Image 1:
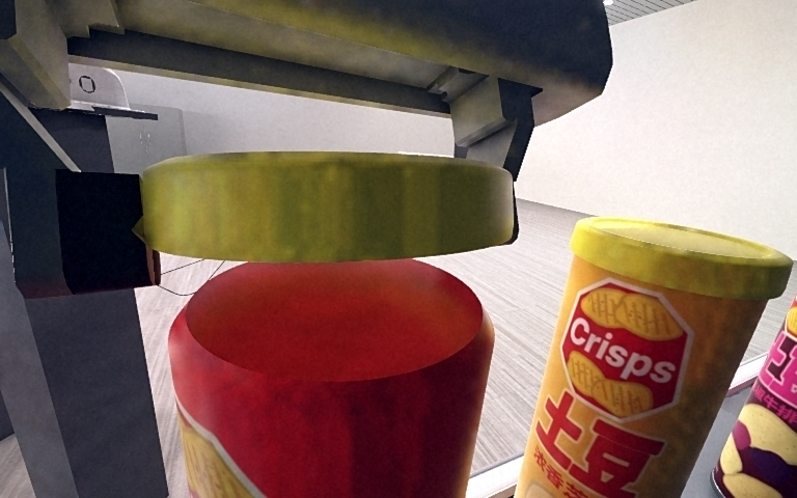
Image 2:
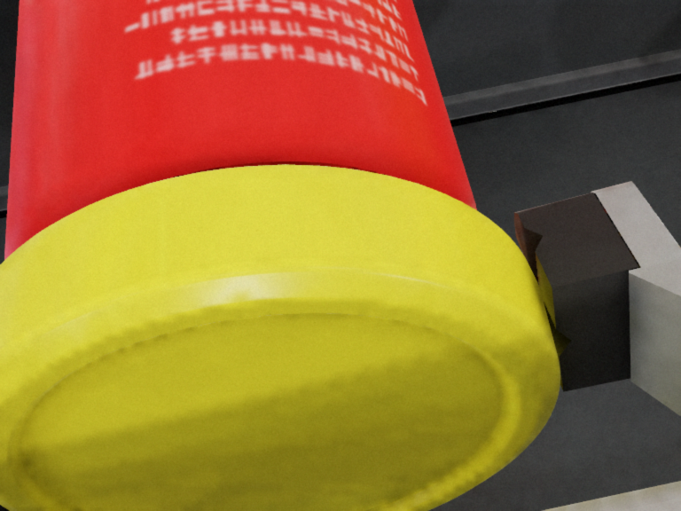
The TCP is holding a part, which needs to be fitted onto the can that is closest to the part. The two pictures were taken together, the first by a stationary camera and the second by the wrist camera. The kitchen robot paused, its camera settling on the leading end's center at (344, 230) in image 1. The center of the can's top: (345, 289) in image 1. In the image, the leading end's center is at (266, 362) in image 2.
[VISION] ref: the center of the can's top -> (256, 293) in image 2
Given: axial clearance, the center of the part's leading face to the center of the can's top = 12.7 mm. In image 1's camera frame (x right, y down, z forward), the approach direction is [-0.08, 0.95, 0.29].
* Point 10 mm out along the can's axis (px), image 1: (346, 247)
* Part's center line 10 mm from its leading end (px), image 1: (343, 186)
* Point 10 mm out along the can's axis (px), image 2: (264, 357)
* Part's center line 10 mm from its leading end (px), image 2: (272, 431)
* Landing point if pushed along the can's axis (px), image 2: (255, 278)
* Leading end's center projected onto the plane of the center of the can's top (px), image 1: (343, 282)

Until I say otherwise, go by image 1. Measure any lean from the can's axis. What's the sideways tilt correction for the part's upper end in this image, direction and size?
Right, 3°

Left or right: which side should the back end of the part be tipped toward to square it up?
Right

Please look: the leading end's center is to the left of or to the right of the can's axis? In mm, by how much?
Left, 0.5 mm

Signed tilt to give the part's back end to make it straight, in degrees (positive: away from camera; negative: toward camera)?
-8°

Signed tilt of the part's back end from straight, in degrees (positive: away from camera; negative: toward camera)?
+8°

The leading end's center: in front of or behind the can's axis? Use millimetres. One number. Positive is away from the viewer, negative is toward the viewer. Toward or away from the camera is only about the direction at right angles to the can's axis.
4.4

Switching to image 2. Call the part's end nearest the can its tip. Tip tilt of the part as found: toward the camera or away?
As found, the tip is tilted 9° away from the camera.

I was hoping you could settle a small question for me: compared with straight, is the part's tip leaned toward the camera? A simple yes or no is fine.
No
